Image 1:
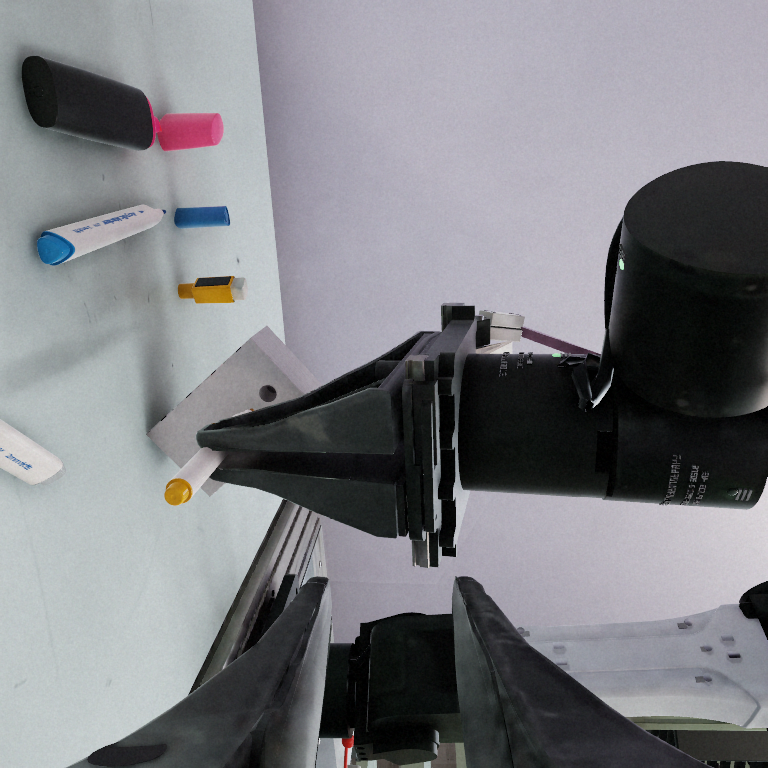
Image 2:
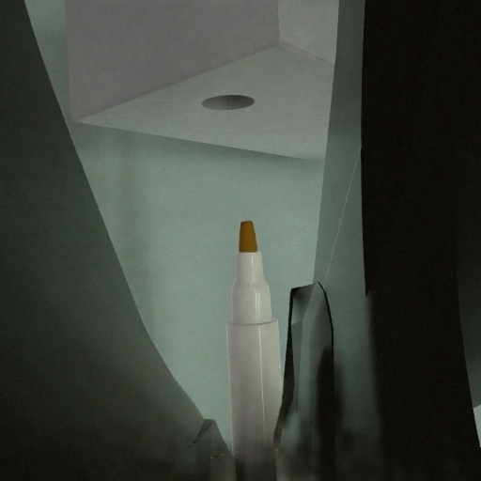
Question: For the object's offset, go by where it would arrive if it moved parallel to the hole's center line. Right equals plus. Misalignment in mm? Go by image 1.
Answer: -2.6 mm

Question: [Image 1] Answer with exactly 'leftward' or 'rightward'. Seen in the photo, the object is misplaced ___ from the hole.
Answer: leftward

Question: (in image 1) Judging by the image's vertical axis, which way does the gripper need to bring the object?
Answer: Up

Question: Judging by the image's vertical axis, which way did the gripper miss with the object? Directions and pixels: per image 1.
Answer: Down

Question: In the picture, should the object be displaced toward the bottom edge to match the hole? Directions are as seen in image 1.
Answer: No
